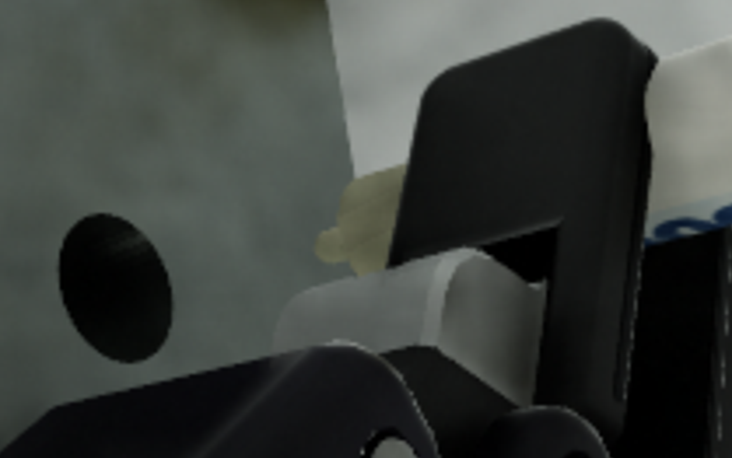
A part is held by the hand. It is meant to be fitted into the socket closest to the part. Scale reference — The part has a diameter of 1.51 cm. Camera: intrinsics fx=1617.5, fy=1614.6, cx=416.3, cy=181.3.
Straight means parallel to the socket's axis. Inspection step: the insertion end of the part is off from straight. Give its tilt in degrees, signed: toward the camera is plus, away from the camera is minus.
-5°
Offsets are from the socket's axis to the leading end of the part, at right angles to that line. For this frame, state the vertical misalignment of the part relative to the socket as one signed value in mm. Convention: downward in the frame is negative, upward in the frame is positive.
-3.6 mm
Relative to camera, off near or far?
Far
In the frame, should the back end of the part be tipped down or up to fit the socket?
up
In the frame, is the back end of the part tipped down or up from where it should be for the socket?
down
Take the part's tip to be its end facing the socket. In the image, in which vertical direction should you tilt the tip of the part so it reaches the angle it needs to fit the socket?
Down
